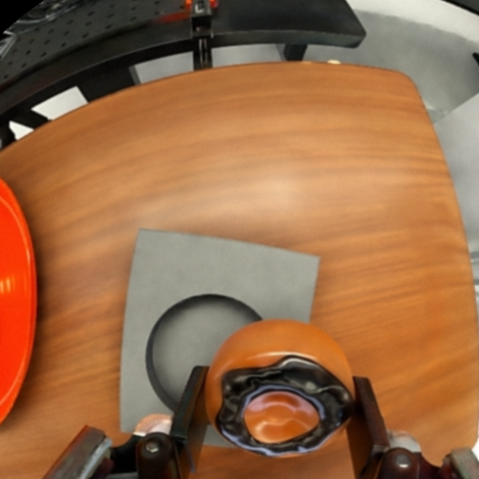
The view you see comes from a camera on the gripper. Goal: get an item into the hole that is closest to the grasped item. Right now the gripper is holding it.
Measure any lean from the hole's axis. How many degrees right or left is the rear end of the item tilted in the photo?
10.6° left.
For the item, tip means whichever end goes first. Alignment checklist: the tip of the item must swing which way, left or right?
left
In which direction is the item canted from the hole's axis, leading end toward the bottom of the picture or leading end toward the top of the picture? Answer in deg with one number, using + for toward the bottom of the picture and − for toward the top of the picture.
-22.4
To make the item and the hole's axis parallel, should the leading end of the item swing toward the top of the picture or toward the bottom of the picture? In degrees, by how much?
Down, 22.4 degrees
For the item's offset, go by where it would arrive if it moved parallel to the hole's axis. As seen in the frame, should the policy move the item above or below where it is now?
Above
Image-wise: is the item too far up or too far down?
Too far down
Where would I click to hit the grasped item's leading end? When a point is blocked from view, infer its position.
[280, 376]
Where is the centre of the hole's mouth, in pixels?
[210, 362]
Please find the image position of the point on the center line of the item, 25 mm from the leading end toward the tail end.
[278, 417]
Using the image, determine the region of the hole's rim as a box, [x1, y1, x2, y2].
[145, 294, 277, 424]
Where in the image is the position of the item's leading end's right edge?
[344, 380]
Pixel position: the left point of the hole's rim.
[145, 364]
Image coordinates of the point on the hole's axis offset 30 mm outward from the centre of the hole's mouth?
[206, 380]
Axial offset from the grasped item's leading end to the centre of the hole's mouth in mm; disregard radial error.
Hard to tell when looking along the axis: roughly 11 to 26 mm. A side view would settle it.
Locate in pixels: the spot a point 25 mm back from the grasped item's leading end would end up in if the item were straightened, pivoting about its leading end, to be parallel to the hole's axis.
[292, 395]
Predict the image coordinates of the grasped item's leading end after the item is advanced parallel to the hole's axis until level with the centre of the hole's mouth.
[274, 368]
